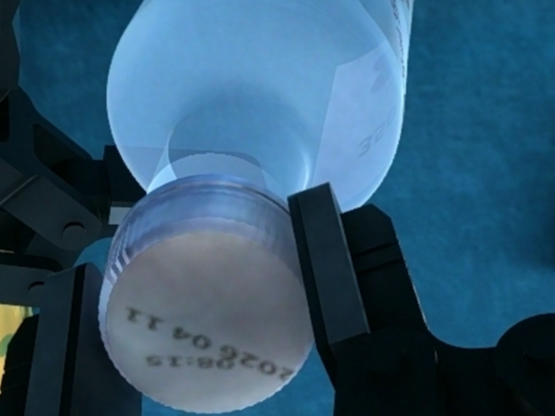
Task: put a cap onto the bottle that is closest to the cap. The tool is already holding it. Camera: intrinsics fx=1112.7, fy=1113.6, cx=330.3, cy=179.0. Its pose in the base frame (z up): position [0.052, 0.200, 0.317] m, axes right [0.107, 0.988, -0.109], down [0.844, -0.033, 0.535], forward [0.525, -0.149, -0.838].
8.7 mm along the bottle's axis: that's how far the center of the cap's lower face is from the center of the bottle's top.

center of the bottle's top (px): (219, 218)
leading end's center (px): (212, 271)
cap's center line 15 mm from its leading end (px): (208, 313)
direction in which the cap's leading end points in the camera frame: [-0.06, -0.34, 0.94]
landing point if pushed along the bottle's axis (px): (223, 239)
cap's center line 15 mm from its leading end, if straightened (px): (192, 332)
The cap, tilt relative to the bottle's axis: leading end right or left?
left
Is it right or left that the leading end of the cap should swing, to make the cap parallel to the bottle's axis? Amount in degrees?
right, 5.1 degrees
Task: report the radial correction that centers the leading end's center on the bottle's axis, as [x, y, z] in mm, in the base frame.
[-4.1, 0.0, 0.0]
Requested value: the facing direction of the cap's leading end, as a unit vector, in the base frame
[0.20, -0.19, -0.96]
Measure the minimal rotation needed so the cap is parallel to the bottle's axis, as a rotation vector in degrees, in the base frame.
[11, 12, 0]
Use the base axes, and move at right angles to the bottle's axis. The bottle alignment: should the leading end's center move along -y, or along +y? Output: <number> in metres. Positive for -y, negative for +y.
0.0000
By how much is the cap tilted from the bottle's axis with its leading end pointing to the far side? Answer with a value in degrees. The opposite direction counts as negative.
15.0
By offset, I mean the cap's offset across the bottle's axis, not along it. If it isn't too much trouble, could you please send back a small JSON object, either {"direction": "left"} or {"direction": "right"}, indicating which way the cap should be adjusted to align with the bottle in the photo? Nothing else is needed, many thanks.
{"direction": "left"}
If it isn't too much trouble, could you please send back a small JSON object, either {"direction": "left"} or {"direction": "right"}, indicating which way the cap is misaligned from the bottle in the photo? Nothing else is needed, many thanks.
{"direction": "right"}
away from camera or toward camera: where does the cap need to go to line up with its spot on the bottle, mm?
toward camera, 3.7 mm
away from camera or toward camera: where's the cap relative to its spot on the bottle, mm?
away from camera, 3.7 mm
